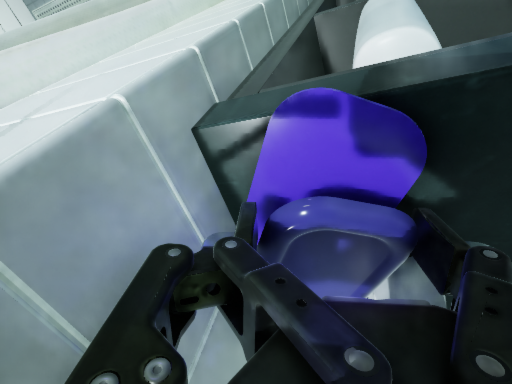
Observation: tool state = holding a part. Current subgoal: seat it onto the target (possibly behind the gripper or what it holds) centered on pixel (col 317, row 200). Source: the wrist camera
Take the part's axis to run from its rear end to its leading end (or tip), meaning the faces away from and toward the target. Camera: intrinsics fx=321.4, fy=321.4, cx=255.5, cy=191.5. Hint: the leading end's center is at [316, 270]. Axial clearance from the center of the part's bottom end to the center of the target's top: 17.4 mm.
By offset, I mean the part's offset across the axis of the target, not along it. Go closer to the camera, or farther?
Closer.
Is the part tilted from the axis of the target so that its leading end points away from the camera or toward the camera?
toward
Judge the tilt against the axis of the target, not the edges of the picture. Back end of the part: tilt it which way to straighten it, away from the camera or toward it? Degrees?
Toward the camera, 7.1°
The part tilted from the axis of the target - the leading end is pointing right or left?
left
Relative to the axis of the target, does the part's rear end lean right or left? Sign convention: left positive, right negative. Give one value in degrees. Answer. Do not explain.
-12.9
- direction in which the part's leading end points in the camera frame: [0.05, -0.72, 0.69]
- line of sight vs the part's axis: 60.1 degrees
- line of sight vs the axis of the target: 40.0 degrees
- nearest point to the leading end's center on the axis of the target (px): [312, 223]
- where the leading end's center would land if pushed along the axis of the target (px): [320, 245]
